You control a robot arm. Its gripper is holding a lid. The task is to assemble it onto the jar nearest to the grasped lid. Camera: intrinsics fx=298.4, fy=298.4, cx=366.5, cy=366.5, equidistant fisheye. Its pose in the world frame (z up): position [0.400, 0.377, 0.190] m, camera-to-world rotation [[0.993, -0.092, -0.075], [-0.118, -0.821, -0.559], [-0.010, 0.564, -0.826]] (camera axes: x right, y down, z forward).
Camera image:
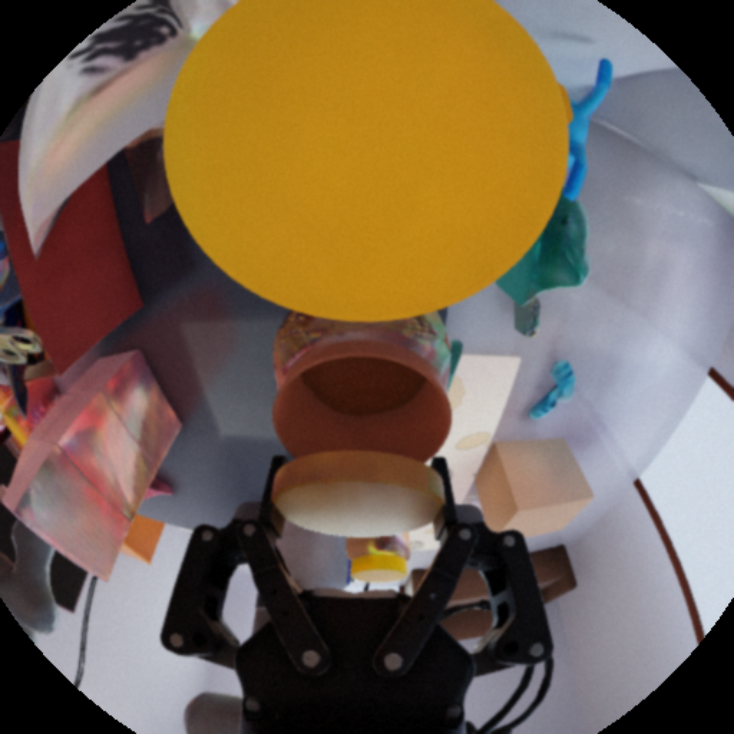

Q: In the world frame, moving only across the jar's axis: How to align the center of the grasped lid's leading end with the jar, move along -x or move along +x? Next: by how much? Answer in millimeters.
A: 6 mm +x

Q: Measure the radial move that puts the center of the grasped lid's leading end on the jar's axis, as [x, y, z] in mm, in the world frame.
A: [5.8, 33.9, 0.0]

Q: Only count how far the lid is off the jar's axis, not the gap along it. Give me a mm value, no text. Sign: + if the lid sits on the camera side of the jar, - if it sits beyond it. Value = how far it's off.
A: -34

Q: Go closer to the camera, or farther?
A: Closer.

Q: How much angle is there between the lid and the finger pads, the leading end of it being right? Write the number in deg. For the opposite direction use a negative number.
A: 0

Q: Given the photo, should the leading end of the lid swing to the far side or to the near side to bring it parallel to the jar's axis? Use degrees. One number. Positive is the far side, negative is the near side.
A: 8

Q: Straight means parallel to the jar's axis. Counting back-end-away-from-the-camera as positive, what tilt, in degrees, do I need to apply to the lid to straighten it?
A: -8 degrees

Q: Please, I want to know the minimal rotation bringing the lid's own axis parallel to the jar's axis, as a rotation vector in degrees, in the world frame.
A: [-8, 1, 0]
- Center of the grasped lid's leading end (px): (358, 493)
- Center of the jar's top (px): (361, 430)
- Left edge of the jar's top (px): (273, 425)
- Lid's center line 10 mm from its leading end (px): (357, 512)
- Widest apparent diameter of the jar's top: 180 px
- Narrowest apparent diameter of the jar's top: 128 px
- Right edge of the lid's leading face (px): (440, 492)
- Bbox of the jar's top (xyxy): [271, 352, 451, 480]
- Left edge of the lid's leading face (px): (276, 487)
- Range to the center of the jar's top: 12.2 cm
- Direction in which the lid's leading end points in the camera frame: [0.01, -0.67, 0.74]
